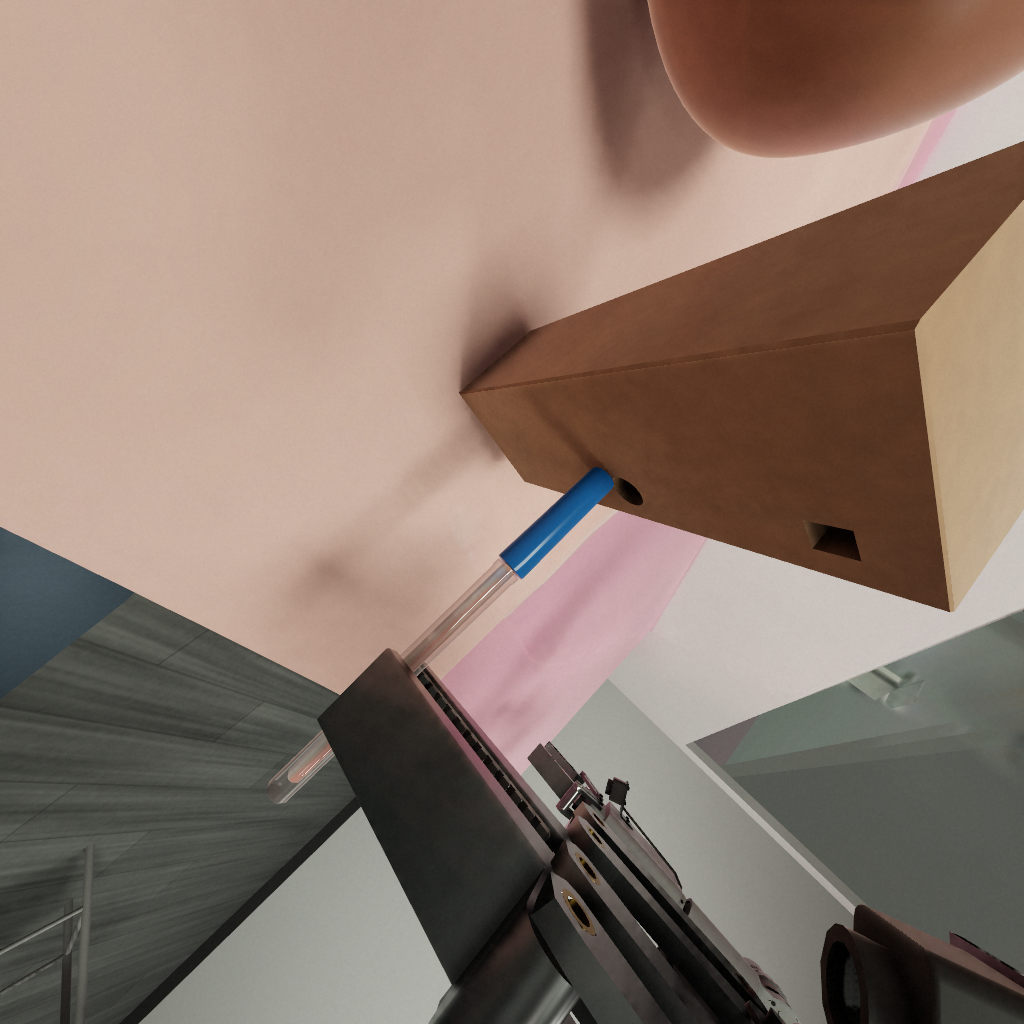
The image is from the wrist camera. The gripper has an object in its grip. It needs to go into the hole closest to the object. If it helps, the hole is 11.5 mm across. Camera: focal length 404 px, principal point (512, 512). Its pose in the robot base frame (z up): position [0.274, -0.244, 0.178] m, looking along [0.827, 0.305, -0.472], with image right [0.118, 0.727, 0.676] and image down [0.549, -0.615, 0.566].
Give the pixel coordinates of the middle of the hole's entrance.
(627, 491)
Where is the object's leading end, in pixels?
(604, 476)
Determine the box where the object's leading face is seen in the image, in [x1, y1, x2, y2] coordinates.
[593, 465, 615, 486]
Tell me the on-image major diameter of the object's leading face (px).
28 px
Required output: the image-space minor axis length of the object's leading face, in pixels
11 px
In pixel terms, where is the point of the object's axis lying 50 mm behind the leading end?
(487, 589)
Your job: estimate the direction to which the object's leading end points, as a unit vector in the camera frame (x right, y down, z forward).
[0.72, -0.67, 0.18]
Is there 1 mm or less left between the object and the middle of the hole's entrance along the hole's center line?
yes
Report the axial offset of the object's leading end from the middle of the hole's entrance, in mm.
0.2 mm
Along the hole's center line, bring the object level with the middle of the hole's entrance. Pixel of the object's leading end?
(604, 475)
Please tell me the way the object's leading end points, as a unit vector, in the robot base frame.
[-0.14, 0.99, 0.02]
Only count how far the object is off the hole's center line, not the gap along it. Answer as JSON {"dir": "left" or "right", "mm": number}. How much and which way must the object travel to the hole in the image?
{"dir": "right", "mm": 8.2}
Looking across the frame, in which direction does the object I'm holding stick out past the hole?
To the left.
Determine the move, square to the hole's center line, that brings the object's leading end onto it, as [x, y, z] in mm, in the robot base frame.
[0.4, 0.1, 8.6]
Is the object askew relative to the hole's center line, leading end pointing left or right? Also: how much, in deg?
right, 1.2°
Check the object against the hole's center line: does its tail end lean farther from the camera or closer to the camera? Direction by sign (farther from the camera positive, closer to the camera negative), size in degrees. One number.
0.7
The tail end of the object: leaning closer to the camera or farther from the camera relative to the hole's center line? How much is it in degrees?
farther, 0.7°
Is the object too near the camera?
No
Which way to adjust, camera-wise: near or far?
Near.
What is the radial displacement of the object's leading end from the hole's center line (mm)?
8.6 mm
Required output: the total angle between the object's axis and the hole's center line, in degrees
1.4°
